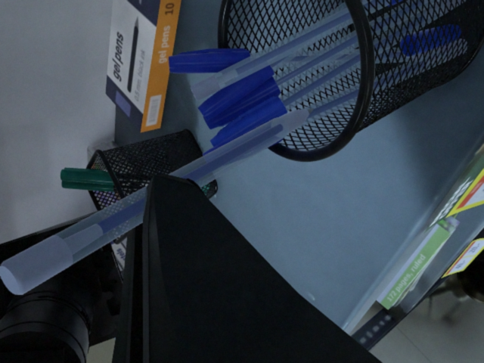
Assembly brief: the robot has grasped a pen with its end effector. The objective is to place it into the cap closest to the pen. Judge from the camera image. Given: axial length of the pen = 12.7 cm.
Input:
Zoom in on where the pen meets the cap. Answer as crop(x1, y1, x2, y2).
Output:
crop(250, 10, 480, 240)
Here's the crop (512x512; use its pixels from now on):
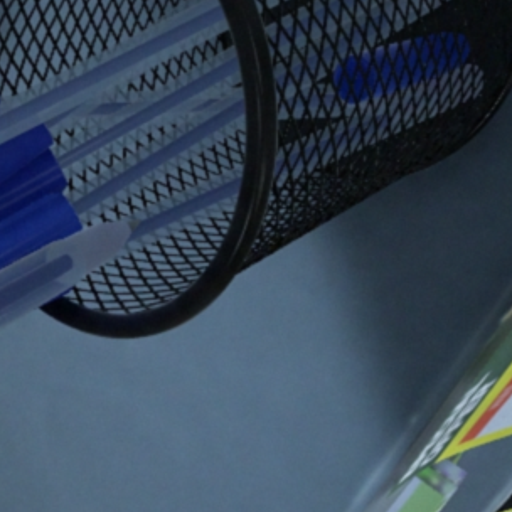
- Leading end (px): (139, 221)
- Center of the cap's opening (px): (352, 79)
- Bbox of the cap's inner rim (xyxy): [336, 60, 369, 98]
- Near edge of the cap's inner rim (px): (369, 73)
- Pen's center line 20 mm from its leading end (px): (81, 253)
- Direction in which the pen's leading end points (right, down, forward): [0.57, -0.37, 0.73]
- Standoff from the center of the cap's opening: 64 mm
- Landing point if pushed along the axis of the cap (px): (351, 145)
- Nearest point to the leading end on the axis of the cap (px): (134, 143)
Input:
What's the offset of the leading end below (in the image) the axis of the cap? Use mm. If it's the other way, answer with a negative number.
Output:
13
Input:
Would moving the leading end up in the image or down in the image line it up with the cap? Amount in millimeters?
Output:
13 mm up
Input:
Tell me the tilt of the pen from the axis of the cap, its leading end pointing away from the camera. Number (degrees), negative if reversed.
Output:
15
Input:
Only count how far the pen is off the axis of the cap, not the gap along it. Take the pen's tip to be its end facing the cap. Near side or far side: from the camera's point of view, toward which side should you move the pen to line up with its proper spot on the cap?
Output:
Near side
